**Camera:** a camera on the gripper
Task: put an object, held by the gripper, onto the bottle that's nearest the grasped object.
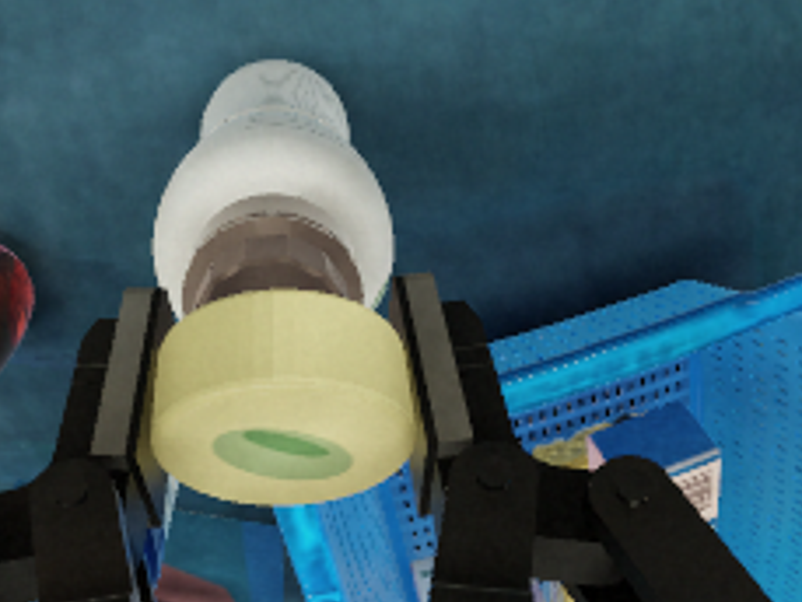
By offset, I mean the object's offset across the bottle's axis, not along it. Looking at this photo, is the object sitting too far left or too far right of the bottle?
It's sitting too far right.
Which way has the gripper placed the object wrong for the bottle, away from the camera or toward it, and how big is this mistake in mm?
Toward the camera, 11.9 mm.
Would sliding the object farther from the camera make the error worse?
No
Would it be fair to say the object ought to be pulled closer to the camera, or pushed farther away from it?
pushed
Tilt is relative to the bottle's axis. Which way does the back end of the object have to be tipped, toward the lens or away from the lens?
Toward the lens
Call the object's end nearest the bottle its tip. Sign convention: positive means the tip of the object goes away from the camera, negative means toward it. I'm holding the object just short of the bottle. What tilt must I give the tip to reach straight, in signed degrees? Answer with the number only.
27
